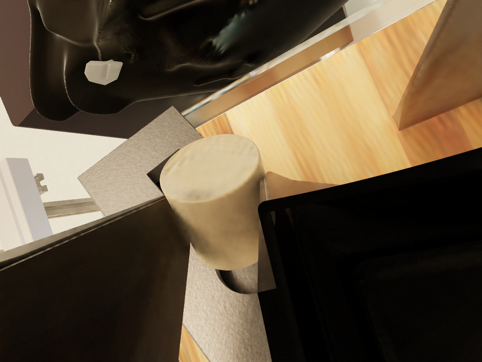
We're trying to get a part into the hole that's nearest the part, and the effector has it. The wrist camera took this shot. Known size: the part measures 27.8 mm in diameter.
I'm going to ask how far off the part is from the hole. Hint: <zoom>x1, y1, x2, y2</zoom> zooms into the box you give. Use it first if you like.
<zoom>120, 130, 340, 350</zoom>
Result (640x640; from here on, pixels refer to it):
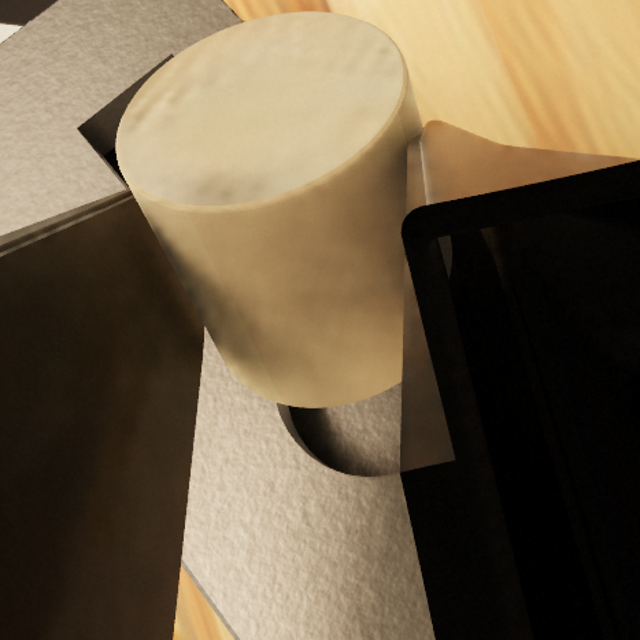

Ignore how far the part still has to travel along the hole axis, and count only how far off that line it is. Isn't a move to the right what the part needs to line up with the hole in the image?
Yes

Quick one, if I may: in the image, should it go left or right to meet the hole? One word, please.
right

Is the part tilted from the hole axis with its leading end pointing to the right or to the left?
Right

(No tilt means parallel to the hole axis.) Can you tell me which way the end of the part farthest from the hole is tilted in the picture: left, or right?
Left

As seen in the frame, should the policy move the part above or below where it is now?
Below

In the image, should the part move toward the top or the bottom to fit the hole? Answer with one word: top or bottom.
bottom

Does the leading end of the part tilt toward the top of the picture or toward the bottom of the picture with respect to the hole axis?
Down

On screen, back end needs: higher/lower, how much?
Lower, 27°

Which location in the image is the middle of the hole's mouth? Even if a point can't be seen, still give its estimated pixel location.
(368, 374)

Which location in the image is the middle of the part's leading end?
(337, 301)

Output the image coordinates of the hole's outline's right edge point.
(466, 373)

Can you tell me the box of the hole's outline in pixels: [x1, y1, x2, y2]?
[273, 279, 466, 476]

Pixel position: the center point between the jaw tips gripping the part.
(295, 185)

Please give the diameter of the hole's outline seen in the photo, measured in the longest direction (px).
197

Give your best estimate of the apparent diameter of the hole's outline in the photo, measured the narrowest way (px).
192

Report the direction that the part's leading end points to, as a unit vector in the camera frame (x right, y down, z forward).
[0.24, 0.73, 0.64]

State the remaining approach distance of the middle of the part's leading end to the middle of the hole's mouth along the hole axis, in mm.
Unclear when looking along the axis: probably 26 to 42 mm. A side view would help.

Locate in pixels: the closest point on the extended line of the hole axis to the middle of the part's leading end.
(343, 326)

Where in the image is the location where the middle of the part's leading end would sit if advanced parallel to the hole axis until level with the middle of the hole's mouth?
(364, 355)
